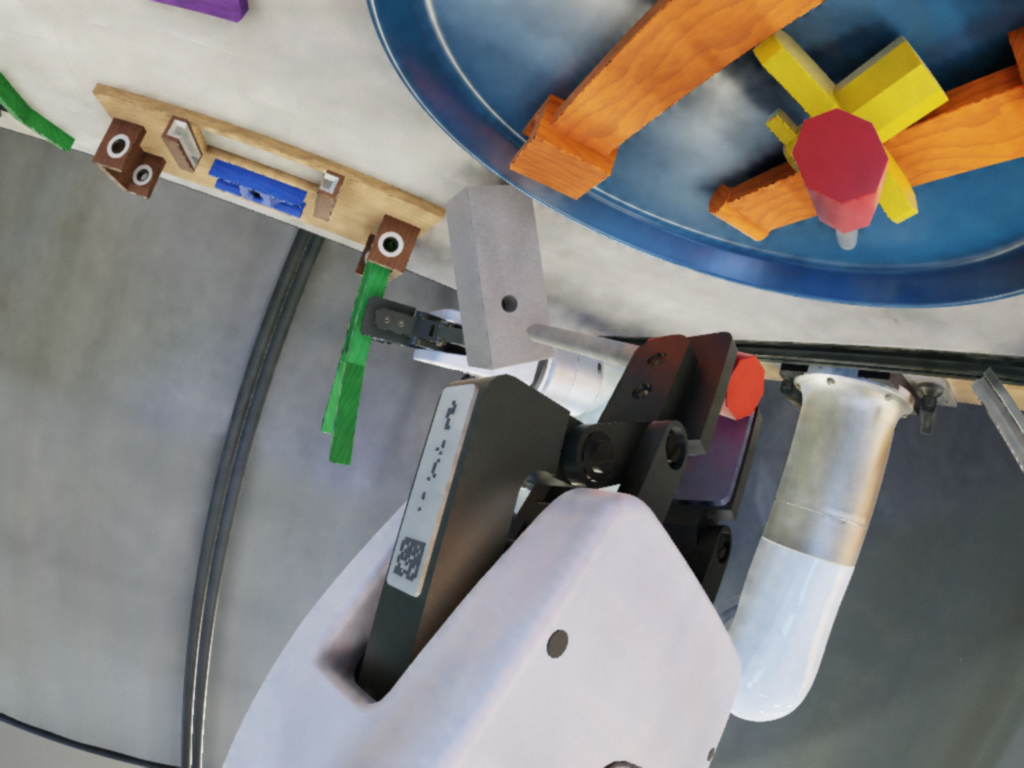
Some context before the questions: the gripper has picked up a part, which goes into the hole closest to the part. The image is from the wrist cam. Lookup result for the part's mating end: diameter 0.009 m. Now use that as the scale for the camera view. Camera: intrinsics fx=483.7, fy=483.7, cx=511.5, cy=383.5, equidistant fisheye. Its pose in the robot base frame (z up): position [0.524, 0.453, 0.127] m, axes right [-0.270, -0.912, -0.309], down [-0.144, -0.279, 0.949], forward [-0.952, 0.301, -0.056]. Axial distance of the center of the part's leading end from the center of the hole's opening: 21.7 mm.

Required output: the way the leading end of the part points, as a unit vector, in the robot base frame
[-0.69, 0.71, -0.12]
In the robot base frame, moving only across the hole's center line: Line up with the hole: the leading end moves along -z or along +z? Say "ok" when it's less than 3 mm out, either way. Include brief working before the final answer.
Move toward the bottom of the picture ≈ -15.0 mm, along [-0.29, -0.31, 0.90]
Move to the far side ≈ 0.8 mm, along [-0.62, -0.65, -0.43]
z: -15.0 × 0.9 + 0.8 × -0.43 = -13.8 mm
Final answer: -z
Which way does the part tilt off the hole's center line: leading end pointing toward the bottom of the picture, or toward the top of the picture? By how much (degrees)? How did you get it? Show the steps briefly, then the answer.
Leading end at (528,330)
50 mm back along its center line: (582,343)
If it were straight, that would be at (583,329)
The difference has a component of 14.2 px toward the bottom of the picture
At about 2.36 px/mm, that's 14.2 / 2.36 = 6.0 mm
Its back end leans asin(6.0 / 50) = 7° that way, so its leading end points toward the top of the picture
Final answer: 7° up
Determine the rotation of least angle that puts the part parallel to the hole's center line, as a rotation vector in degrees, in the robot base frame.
[5, 5, 2]
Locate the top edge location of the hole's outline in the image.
(508,294)
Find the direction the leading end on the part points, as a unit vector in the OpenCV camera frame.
[-0.43, -0.21, 0.88]
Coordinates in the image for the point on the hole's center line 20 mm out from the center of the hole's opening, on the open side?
(526,301)
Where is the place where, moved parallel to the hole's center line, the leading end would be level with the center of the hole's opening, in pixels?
(510,330)
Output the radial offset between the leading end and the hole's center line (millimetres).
15.0
